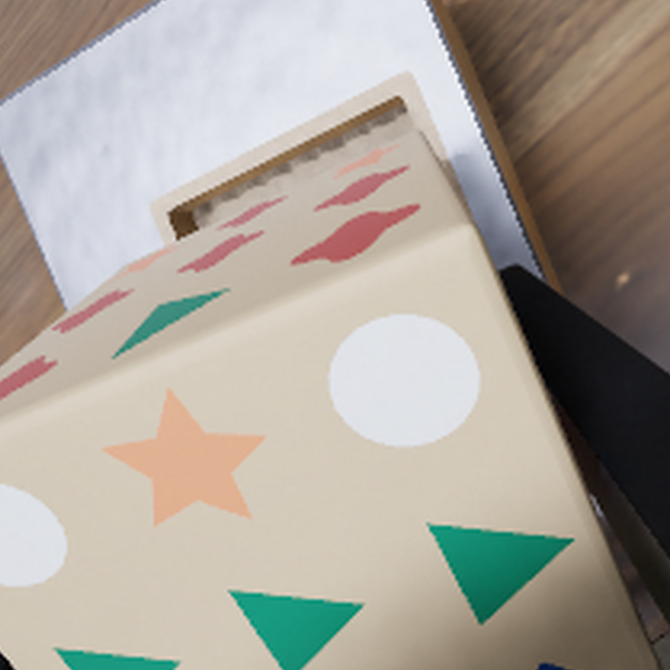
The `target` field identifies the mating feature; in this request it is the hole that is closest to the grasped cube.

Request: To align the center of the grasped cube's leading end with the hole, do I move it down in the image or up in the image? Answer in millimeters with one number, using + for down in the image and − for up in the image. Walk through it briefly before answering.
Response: Leading end at x=337, y=339, hole at x=329, y=285
Gap along the axis ≈ 17.4 mm
Pushed straight in, it lands at x=362, y=318
Its miss has a component of 31.2 px down in the image
Scale that way ≈ 4.72 px/mm
Offset = 31.2 / 4.72 = 6.6 mm
So: -6.6
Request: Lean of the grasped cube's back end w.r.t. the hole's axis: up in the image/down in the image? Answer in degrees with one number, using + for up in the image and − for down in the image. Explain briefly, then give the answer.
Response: Leading end at x=337, y=339
50 mm back along its center line: x=303, y=565
If it were straight, that would be at x=186, y=465
The difference has a component of 94.7 px down in the image
At about 9.4 px/mm, that's 94.7 / 9.4 = 10.1 mm
Its back end leans asin(10.1 / 50) = 12° that way, so its leading end points up in the image
So: -12
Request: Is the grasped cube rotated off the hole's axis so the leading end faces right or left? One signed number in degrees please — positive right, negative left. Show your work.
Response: Leading end at x=337, y=339
50 mm back along its center line: x=303, y=565
If it were straight, that would be at x=186, y=465
The difference has a component of 105.6 px right
At about 9.29 px/mm, that's 105.6 / 9.29 = 11.4 mm
Its back end leans asin(11.4 / 50) = 13° that way, so its leading end points left
So: -13
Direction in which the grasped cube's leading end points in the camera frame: [0.05, -0.33, 0.94]
